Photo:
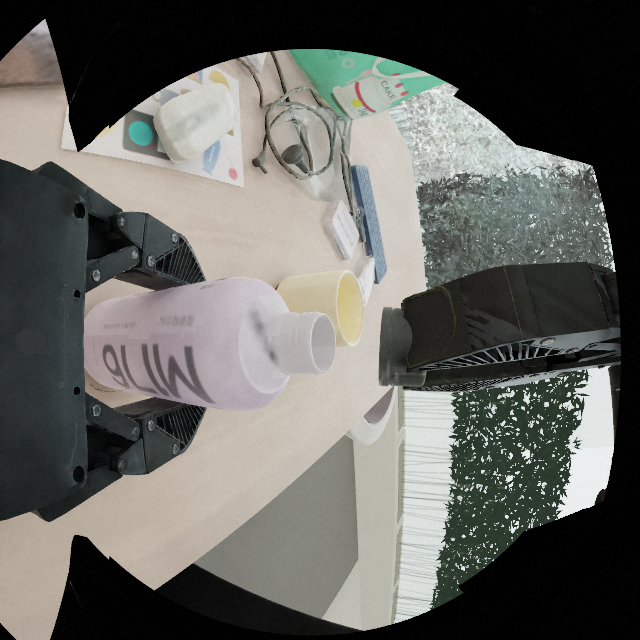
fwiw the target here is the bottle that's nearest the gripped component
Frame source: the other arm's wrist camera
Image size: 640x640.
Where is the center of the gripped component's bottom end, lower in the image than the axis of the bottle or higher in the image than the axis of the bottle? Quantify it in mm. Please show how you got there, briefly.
Leading end at (381, 346), bottle at (324, 343)
Gap along the axis ≈ 22.1 mm
Pushed straight on, it lands at (330, 346)
Its miss has a component of 3.4 px toward the bottom of the picture
Scale that way ≈ 2.47 px/mm
Offset = 3.4 / 2.47 = 1.4 mm
Final answer: Lower, 1.4 mm

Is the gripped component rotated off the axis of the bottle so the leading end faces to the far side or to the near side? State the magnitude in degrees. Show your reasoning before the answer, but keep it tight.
Leading end at (381, 346)
10 mm back along its center line: (407, 347)
If it were straight, that would be at (406, 345)
The difference has a component of 1.2 px to the far side
At about 0.52 px/mm, that's 1.2 / 0.52 = 2.3 mm
Its rear end leans asin(2.3 / 10) = 13° that way, so its leading end points to the near side
Final answer: Near side, 13°

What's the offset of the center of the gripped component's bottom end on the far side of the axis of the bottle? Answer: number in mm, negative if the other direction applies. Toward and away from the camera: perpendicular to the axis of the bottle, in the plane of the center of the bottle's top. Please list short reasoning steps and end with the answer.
Leading end at (381, 346), bottle at (324, 343)
Gap along the axis ≈ 22.1 mm
Pushed straight on, it lands at (330, 346)
Its miss has a component of 5.9 px to the far side
Scale that way ≈ 1.06 px/mm
Offset = 5.9 / 1.06 = 5.6 mm
Final answer: +5.6

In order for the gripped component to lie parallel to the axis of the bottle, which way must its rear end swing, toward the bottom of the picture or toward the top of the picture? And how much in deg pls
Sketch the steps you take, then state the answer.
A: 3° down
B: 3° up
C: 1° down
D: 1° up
Leading end at (381, 346)
10 mm back along its center line: (407, 347)
If it were straight, that would be at (406, 345)
The difference has a component of 1.7 px toward the bottom of the picture
At about 2.62 px/mm, that's 1.7 / 2.62 = 0.6 mm
Its rear end leans asin(0.6 / 10) = 3° that way, so its leading end points toward the top of the picture
Final answer: B

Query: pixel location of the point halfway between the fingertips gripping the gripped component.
(399, 347)

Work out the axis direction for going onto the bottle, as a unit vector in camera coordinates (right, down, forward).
[-0.89, 0.04, 0.45]

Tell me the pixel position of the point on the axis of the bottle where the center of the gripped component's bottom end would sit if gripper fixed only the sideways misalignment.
(377, 342)
